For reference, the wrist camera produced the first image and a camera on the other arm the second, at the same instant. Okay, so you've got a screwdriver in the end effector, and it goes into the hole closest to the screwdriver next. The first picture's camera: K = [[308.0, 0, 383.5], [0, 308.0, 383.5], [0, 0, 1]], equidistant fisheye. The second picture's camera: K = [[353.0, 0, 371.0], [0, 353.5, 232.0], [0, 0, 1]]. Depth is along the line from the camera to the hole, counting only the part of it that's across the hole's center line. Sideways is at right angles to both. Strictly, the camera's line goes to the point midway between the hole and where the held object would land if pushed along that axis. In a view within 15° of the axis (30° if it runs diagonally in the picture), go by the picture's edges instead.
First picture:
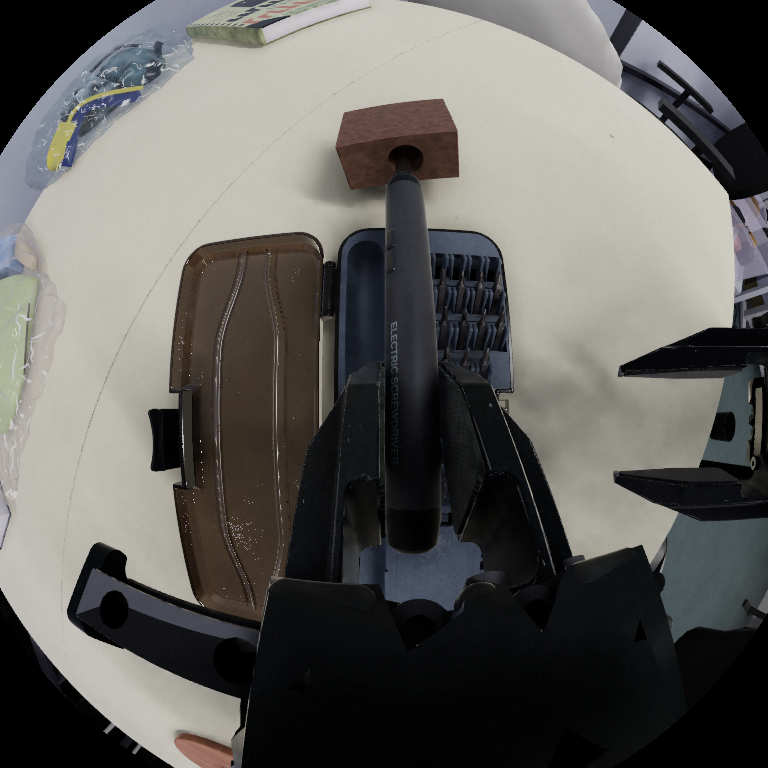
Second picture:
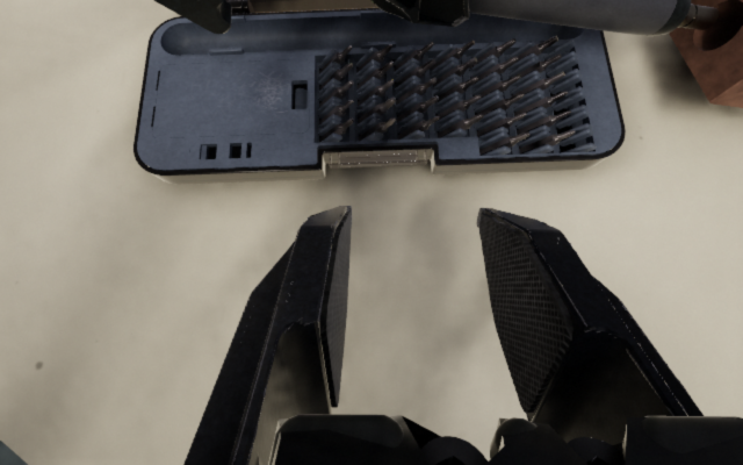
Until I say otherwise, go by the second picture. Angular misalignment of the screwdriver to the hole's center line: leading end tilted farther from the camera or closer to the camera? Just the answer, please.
Closer
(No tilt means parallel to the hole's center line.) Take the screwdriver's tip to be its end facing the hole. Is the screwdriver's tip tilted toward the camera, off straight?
Yes.
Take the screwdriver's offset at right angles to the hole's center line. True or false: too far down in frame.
False
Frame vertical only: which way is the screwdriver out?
Toward the top
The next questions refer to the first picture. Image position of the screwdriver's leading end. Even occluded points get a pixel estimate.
(402, 163)
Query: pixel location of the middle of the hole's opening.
(405, 159)
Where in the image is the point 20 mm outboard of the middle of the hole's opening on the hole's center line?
(408, 181)
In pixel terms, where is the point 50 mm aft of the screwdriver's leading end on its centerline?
(406, 235)
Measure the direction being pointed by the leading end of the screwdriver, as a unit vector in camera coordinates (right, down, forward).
[0.00, -0.97, 0.25]
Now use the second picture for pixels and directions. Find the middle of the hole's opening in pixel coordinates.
(718, 25)
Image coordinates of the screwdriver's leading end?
(708, 19)
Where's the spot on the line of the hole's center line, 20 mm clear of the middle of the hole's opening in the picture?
(678, 18)
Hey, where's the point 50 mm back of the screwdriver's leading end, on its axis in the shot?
(597, 2)
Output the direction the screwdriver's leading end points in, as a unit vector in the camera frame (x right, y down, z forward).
[0.98, 0.02, 0.17]
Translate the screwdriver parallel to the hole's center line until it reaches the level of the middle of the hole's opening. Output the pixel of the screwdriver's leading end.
(718, 21)
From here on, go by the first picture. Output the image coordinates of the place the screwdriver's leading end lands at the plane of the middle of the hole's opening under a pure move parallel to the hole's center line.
(402, 158)
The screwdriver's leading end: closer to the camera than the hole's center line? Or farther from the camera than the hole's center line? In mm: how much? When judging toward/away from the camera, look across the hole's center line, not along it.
Closer, 1 mm
